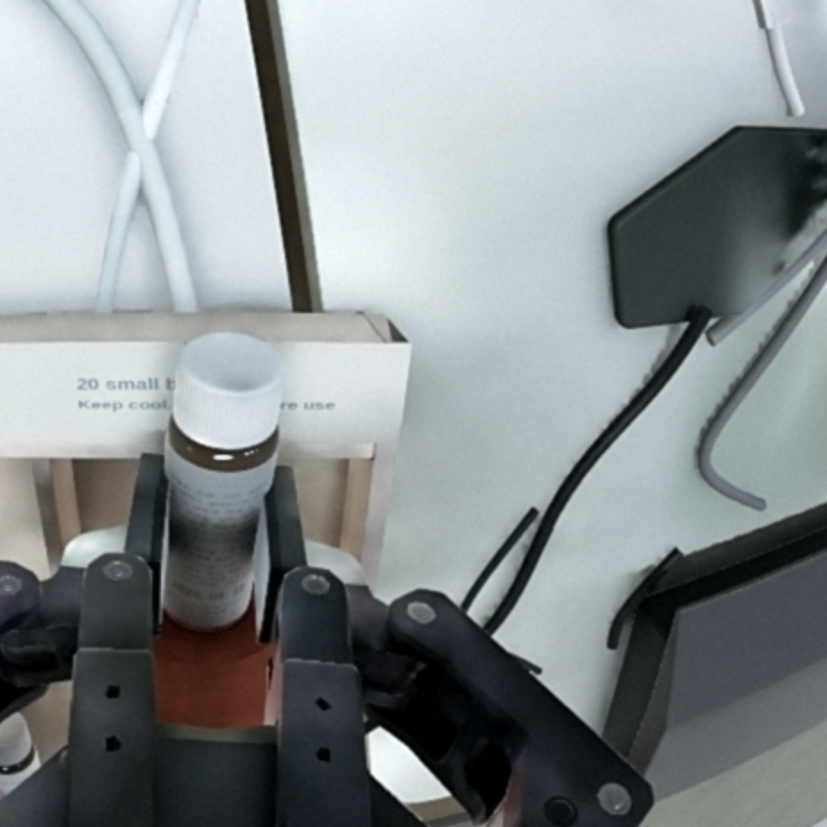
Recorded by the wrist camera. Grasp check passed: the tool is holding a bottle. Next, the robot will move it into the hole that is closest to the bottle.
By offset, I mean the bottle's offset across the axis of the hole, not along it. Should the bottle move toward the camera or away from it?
away
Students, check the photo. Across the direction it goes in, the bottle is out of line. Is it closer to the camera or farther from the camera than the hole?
Closer
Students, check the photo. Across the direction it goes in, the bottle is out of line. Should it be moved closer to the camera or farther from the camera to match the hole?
Farther
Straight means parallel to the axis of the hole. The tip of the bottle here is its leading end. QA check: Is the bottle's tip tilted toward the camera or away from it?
The tip is tilted 11° away from the camera.
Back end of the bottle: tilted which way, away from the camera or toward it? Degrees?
Toward the camera, 11°
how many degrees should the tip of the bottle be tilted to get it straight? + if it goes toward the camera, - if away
+11°
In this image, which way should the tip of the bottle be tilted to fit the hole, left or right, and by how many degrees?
Right, 5 degrees
